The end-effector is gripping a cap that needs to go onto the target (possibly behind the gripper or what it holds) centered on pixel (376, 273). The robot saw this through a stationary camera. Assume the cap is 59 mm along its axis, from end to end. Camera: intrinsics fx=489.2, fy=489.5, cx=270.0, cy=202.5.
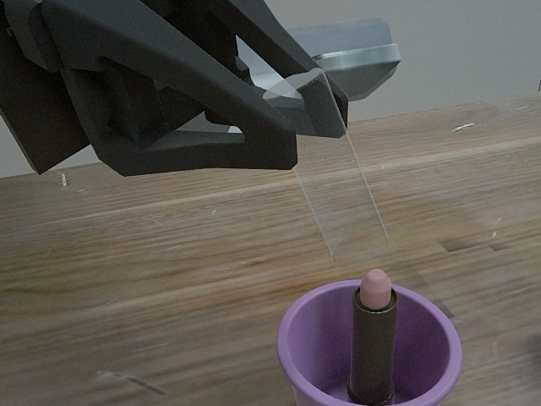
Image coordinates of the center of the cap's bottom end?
(360, 246)
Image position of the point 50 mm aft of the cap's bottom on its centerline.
(302, 112)
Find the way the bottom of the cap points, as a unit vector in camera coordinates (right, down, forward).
[0.41, 0.82, 0.41]
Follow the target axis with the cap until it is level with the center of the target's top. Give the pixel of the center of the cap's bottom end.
(359, 262)
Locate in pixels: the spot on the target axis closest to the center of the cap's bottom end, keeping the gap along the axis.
(377, 257)
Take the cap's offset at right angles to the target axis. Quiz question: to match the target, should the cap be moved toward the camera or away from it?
Toward it
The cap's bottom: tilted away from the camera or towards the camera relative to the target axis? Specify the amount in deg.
0 deg
